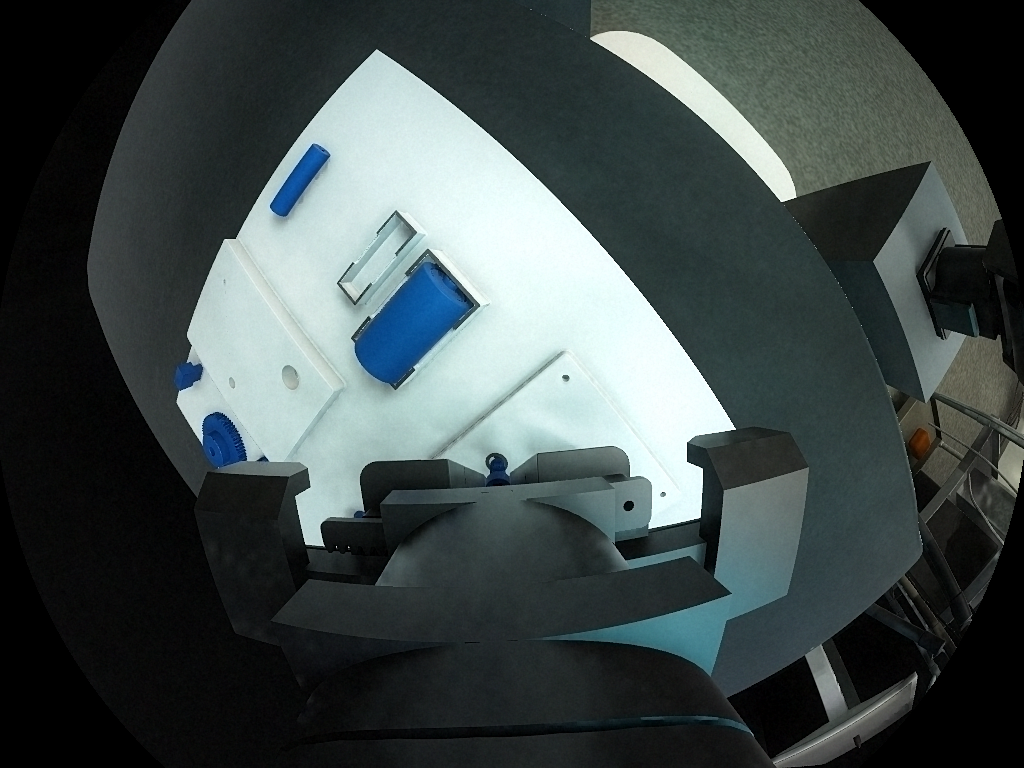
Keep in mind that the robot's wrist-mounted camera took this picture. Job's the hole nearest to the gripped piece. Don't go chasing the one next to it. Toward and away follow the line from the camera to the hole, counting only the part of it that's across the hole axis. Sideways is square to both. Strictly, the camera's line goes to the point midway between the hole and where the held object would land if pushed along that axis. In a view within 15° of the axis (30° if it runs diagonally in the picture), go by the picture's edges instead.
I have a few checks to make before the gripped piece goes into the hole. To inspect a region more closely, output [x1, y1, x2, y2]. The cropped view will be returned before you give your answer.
[420, 420, 520, 520]
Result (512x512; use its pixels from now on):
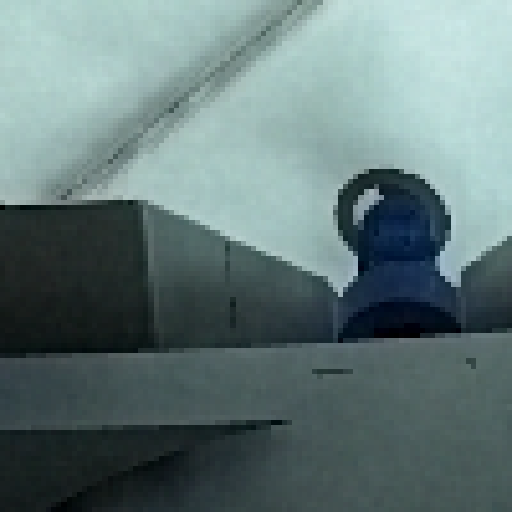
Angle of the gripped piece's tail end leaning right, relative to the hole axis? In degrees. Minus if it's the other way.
10
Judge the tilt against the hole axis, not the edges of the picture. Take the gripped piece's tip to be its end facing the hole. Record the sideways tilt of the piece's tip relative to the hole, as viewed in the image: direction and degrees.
Left, 10°
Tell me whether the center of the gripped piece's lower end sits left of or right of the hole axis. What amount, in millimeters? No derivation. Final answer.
right, 0.9 mm
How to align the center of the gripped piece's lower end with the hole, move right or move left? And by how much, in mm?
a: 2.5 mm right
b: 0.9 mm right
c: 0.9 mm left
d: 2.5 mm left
c
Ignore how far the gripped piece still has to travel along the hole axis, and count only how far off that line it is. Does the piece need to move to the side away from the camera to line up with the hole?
Yes
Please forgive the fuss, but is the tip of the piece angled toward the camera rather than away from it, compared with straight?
No
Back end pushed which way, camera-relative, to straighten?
Away from the camera.
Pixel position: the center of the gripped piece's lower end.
(397, 230)
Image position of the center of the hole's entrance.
(392, 220)
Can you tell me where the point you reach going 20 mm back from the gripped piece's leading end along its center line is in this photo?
(400, 317)
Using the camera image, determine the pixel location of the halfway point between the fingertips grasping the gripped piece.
(414, 326)
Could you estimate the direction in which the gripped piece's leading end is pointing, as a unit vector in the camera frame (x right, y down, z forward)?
[-0.05, -0.21, 0.98]
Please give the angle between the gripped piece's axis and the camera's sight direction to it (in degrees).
25°
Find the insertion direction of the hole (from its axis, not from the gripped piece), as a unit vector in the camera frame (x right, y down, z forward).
[0.17, -0.29, 0.94]
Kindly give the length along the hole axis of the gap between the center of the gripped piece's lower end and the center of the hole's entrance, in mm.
7.3 mm
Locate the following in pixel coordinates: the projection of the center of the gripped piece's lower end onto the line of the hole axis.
(377, 252)
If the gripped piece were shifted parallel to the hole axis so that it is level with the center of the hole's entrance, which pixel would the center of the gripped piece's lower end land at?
(410, 197)
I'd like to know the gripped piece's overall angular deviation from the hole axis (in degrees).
14°
